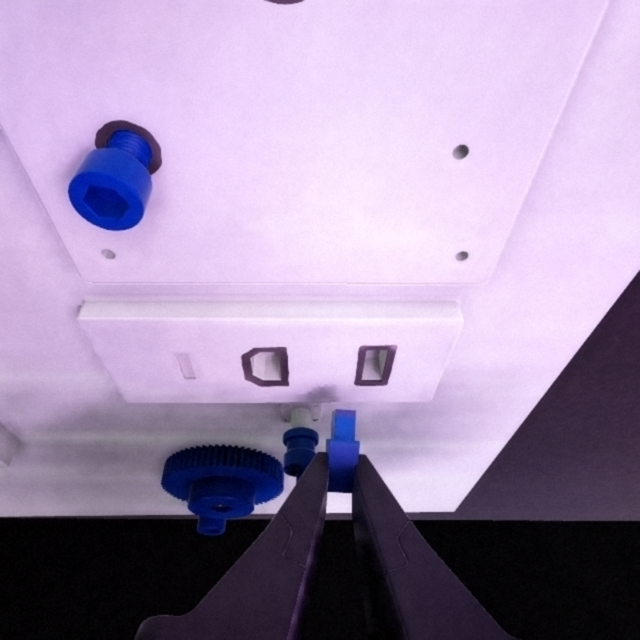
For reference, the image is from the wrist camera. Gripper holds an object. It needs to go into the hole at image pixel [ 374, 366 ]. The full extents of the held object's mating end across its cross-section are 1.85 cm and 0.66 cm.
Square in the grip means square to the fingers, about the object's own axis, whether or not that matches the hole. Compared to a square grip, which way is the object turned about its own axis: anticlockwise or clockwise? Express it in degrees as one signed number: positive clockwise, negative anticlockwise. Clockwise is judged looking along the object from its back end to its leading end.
+3
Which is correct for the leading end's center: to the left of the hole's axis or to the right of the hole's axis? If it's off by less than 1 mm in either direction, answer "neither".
Left
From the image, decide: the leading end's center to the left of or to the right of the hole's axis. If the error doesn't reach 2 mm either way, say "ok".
Left
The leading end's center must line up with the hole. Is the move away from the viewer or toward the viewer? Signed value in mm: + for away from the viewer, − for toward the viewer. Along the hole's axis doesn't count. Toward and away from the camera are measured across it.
-9.2
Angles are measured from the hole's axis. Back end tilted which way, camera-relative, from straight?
Away from the camera.
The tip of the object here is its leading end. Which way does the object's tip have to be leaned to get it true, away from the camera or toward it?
Away
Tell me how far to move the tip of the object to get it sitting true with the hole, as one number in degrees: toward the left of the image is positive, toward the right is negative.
7°
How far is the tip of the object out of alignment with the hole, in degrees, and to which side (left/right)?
7 degrees, right
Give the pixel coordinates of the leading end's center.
(343, 411)
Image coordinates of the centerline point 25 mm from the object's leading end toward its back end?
(339, 487)
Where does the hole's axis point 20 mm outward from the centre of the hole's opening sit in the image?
(380, 419)
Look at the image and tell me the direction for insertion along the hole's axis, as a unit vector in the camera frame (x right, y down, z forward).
[-0.02, -0.77, 0.64]
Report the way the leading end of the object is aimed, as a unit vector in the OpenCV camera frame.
[0.06, -0.97, 0.24]
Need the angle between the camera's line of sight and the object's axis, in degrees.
87°
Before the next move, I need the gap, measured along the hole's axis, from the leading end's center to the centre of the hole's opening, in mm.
11.1 mm
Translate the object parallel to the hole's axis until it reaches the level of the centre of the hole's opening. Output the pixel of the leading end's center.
(341, 383)
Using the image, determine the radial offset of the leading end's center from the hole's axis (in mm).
15.0 mm
